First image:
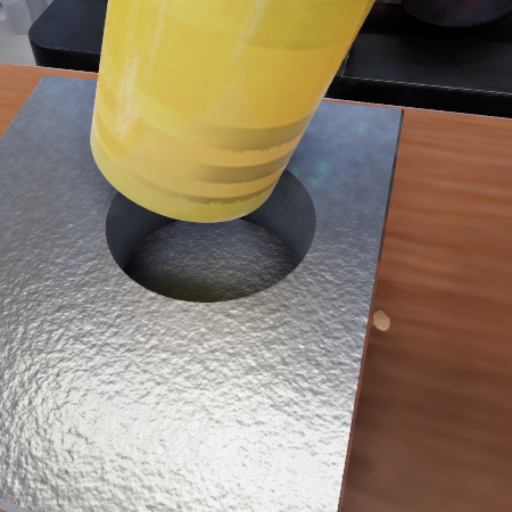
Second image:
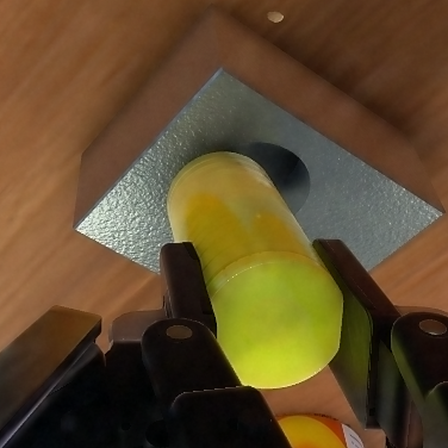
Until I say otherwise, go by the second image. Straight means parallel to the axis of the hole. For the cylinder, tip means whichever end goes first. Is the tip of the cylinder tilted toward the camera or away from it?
away
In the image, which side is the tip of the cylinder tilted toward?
Left
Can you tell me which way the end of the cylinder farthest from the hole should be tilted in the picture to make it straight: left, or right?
Left
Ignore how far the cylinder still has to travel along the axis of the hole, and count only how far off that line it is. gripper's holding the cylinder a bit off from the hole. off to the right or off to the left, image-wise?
to the left
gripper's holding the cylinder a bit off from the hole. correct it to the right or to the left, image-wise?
to the right
